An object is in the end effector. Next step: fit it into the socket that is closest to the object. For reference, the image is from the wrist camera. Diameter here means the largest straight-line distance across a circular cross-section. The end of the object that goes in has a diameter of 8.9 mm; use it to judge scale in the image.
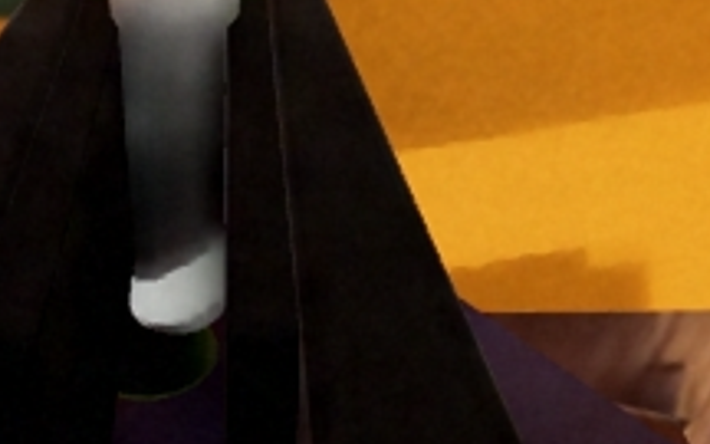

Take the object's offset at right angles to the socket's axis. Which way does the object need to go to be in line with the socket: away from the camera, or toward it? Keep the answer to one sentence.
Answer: It needs to go toward the camera.

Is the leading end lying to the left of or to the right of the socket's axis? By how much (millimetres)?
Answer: right, 2.7 mm

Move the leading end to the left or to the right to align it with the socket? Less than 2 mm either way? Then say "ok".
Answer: left

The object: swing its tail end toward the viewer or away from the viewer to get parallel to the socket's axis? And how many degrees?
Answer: away, 2°

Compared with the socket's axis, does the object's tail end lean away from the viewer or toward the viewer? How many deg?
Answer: toward, 2°

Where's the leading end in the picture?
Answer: (178, 313)

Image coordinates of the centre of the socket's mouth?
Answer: (148, 350)

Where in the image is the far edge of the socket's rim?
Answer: (147, 309)

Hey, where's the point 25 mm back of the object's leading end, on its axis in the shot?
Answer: (176, 53)

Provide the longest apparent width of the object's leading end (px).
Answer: 94 px

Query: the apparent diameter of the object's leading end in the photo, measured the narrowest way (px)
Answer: 62 px

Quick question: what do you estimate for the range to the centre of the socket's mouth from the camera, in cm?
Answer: 8.7 cm

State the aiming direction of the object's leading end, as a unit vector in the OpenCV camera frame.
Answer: [-0.02, 0.84, 0.55]

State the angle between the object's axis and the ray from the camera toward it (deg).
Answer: 49°

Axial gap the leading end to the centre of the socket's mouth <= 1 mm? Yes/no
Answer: no

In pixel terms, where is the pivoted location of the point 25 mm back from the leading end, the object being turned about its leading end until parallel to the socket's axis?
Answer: (171, 49)

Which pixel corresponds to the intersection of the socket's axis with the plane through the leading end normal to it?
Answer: (147, 325)

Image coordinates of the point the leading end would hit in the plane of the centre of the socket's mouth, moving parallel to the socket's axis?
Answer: (178, 338)

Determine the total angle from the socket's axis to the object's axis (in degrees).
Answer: 2°
